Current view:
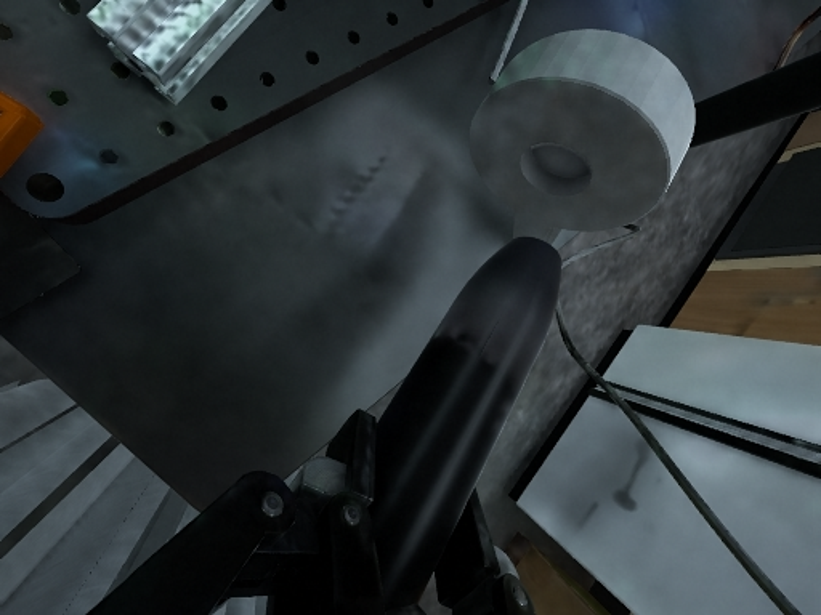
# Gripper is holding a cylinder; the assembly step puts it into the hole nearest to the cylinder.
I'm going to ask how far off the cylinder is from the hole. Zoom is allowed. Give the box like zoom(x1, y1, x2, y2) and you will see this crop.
zoom(340, 110, 770, 540)
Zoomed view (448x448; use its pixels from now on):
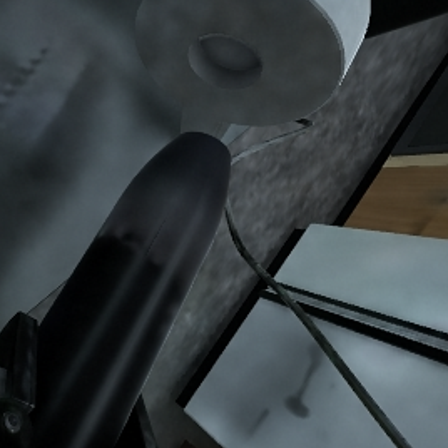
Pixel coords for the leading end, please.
(202, 150)
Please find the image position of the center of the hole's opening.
(223, 63)
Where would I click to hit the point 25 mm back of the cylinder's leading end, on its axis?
(177, 195)
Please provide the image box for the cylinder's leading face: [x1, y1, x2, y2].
[175, 128, 232, 169]
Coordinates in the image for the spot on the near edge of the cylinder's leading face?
(213, 133)
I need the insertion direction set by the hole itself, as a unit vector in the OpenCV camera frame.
[0.52, -0.84, 0.16]
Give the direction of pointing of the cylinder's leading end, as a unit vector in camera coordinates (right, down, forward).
[0.53, -0.78, 0.33]
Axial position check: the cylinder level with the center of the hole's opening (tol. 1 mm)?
No
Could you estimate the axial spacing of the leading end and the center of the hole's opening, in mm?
34
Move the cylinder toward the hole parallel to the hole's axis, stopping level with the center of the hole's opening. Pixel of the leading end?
(237, 87)
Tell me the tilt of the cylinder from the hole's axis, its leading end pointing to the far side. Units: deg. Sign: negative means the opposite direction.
10
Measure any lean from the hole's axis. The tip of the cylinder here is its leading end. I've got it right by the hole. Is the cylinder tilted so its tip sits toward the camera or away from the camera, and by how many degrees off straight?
Tip away from the camera, 10°
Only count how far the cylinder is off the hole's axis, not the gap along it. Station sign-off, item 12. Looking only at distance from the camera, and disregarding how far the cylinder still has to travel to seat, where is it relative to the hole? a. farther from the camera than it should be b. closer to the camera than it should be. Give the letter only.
a
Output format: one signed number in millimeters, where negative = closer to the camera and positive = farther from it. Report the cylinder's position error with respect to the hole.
10
